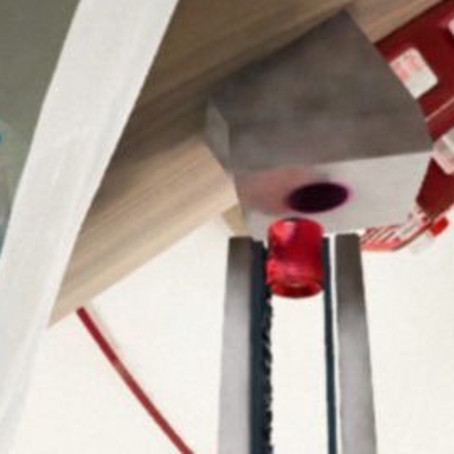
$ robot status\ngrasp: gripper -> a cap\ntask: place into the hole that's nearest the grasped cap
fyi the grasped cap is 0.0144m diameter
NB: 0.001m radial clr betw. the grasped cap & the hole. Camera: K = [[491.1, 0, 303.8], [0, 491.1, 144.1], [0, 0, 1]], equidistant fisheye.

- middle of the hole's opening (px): (317, 198)
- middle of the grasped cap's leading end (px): (295, 231)
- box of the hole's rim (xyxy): [286, 182, 348, 213]
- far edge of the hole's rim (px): (319, 212)
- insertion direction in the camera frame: [-0.12, -0.82, 0.56]
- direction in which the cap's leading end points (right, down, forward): [-0.01, -0.78, 0.63]
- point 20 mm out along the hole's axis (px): (329, 270)
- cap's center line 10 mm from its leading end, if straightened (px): (300, 267)
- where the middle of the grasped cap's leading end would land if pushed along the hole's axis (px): (292, 205)

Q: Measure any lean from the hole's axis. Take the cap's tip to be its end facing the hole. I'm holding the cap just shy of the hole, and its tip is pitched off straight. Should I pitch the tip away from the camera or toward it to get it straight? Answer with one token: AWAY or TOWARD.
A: TOWARD

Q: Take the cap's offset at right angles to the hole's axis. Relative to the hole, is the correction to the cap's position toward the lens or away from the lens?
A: Toward the lens

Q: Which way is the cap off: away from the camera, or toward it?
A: away

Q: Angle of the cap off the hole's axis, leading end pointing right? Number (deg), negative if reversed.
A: 6
